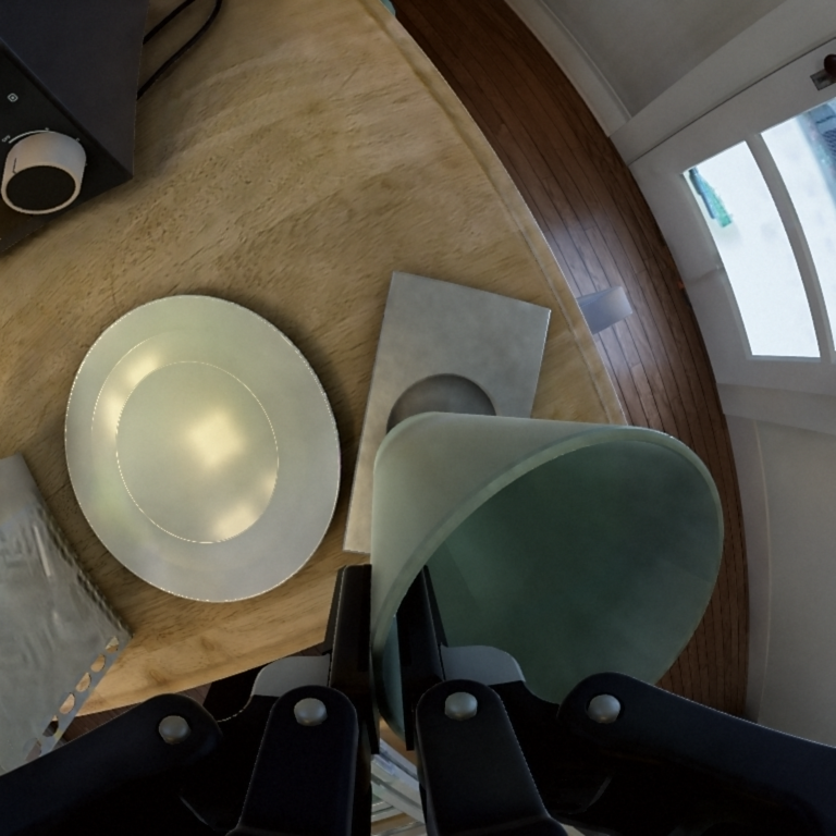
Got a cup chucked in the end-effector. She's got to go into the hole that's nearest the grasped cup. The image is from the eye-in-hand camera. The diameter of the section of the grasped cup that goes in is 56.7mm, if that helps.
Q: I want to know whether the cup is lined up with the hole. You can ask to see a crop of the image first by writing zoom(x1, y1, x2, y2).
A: zoom(320, 300, 700, 680)
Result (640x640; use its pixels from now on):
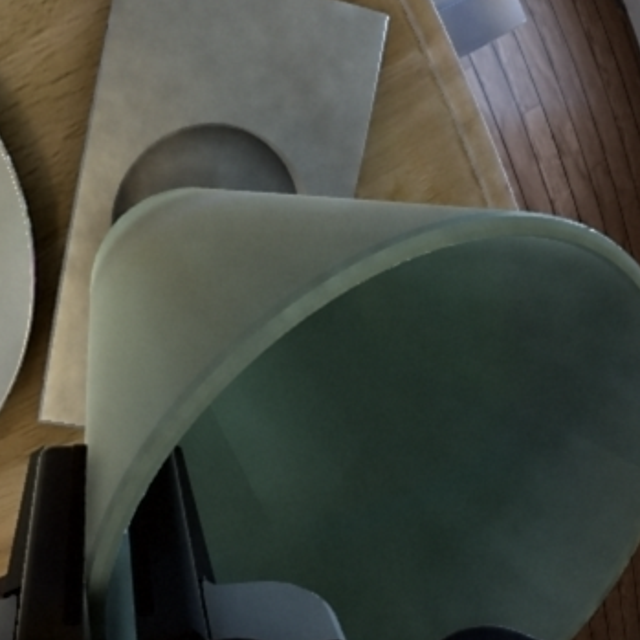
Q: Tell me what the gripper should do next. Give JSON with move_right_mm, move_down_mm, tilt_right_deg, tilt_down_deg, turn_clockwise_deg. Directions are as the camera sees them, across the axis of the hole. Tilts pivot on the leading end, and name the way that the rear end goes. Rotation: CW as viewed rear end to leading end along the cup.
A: {"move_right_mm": 8.1, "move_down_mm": -15.6, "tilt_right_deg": -6, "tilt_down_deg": -2, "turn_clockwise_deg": 0}
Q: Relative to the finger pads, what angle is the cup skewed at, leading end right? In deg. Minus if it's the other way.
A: -8
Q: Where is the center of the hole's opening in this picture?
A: (213, 225)
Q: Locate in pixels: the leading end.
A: (186, 283)
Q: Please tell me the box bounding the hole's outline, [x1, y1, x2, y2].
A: [111, 122, 310, 322]
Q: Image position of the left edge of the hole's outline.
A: (111, 227)
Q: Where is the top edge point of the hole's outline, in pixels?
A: (214, 122)
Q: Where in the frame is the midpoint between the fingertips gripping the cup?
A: (109, 499)
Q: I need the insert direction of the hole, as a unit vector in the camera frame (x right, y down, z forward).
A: [-0.12, -0.13, 0.98]
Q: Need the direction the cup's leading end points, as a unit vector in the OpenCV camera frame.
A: [-0.22, -0.16, 0.96]
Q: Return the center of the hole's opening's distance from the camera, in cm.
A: 19.7 cm
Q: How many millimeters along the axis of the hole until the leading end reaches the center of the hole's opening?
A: Unclear from nearly end-on: about 0 to 7 mm. A side view would help.
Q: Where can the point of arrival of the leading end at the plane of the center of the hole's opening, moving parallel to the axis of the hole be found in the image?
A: (184, 279)
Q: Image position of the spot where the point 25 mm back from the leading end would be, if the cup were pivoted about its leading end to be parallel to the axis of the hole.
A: (202, 308)
